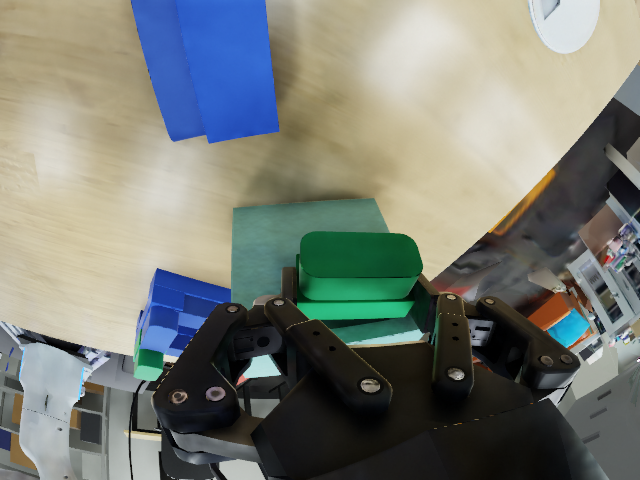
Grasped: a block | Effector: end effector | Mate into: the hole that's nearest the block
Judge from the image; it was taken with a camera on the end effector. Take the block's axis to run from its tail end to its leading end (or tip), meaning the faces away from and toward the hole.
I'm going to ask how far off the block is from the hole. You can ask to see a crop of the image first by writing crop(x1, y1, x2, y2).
crop(240, 190, 450, 400)
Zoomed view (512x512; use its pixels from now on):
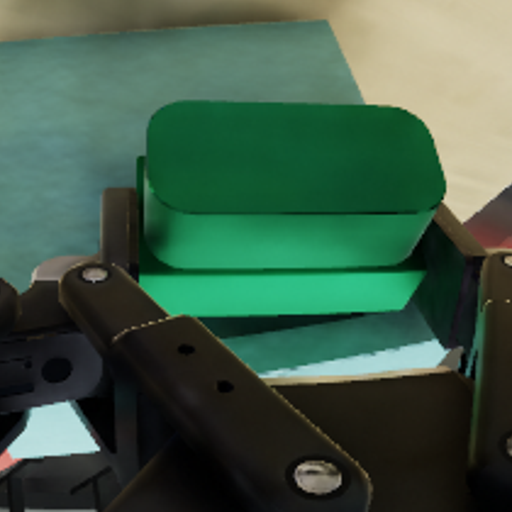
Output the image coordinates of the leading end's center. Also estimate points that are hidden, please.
(267, 256)
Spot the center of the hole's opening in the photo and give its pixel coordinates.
(255, 268)
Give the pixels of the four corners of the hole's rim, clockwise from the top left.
(109, 224), (361, 195), (402, 309), (127, 351)
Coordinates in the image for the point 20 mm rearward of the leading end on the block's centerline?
(282, 210)
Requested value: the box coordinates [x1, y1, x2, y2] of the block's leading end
[134, 201, 403, 316]
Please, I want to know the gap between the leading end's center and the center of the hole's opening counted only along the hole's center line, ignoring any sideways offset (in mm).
4
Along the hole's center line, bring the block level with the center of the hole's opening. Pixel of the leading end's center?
(265, 264)
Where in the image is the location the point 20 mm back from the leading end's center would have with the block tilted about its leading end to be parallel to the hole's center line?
(281, 209)
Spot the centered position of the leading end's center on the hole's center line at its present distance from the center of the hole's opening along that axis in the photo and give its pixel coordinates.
(257, 260)
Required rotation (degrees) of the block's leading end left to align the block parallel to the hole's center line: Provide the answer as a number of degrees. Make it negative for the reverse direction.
-1
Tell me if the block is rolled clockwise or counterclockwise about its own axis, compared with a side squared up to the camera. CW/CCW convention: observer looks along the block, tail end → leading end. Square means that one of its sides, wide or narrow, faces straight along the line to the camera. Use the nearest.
Counterclockwise
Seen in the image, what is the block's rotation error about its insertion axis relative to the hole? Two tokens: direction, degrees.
clockwise 8
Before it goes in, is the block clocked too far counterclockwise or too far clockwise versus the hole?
clockwise
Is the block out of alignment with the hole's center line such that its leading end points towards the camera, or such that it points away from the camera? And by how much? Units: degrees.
1° away
